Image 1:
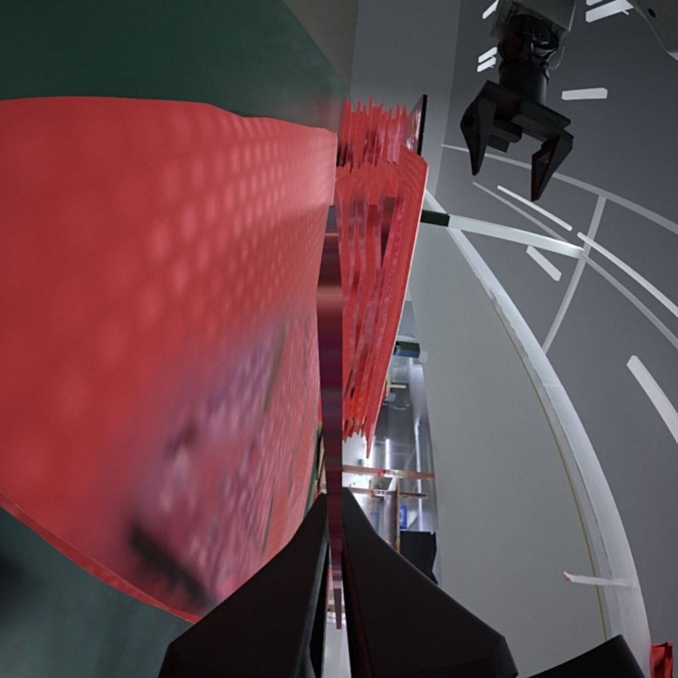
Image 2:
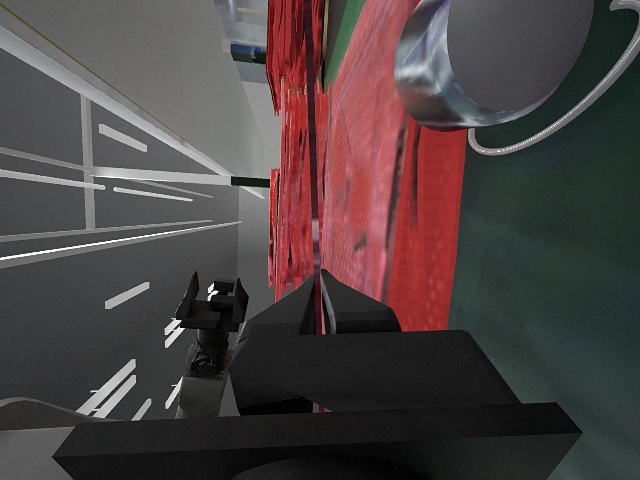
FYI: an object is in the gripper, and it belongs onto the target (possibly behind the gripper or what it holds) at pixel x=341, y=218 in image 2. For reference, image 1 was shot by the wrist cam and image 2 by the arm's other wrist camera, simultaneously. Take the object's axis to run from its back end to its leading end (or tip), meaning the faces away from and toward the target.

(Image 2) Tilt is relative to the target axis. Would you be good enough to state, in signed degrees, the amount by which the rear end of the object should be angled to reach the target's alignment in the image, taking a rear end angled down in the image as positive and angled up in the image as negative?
-5°
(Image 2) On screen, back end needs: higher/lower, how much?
Higher, 5°
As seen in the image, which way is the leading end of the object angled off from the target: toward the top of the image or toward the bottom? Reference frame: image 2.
top
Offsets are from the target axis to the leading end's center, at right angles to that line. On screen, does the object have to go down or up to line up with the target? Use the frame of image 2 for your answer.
Down
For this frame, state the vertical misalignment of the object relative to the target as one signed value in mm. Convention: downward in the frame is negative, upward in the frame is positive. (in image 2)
+8.8 mm
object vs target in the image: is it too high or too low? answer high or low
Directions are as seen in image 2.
high
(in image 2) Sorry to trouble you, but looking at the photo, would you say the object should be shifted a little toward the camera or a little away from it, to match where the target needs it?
toward
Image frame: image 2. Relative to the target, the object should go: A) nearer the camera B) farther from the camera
A
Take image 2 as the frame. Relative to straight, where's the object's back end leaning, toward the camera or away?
It's leaning away from the camera.
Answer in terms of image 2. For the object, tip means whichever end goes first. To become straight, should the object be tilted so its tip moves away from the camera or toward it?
It should be tilted so its tip moves away from the camera.
